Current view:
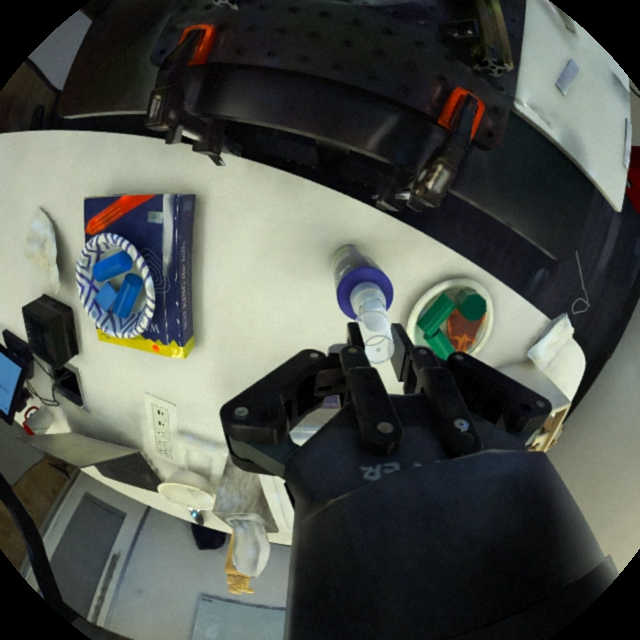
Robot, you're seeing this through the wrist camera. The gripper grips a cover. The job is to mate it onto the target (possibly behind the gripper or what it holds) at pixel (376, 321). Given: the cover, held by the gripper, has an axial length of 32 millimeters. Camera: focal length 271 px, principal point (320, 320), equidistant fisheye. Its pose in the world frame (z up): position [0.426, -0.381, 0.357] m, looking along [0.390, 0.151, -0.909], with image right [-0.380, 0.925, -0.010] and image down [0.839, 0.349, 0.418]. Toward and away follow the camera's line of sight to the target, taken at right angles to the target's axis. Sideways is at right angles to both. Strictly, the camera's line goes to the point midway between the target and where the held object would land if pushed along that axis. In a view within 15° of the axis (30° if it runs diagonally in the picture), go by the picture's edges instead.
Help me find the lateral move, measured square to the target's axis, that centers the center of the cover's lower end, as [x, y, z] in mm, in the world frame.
[-5.1, 2.9, 0.0]
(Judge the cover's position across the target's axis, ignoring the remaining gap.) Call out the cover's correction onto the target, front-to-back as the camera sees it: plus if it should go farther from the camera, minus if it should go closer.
-1 mm
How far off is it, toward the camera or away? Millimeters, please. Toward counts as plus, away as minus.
-1 mm
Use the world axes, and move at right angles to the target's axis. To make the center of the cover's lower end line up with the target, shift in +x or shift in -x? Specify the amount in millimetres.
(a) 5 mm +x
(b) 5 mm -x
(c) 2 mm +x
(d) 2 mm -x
b
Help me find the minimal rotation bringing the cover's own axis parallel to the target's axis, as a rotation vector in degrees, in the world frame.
[-2, 3, 0]
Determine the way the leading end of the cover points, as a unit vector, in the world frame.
[0.05, 0.04, -1.00]
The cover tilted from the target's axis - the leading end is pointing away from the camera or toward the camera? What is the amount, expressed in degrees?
4 degrees away
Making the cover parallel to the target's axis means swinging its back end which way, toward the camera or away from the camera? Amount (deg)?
4 degrees away
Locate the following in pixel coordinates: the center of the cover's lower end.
(370, 328)
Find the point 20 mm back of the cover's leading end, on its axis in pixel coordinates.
(375, 341)
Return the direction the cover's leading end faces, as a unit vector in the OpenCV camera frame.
[0.03, -0.36, 0.93]
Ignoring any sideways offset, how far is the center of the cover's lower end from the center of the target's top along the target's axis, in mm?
4 mm
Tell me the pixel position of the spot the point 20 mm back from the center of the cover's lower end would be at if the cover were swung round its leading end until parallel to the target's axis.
(375, 343)
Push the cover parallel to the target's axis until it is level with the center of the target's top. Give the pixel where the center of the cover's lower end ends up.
(369, 325)
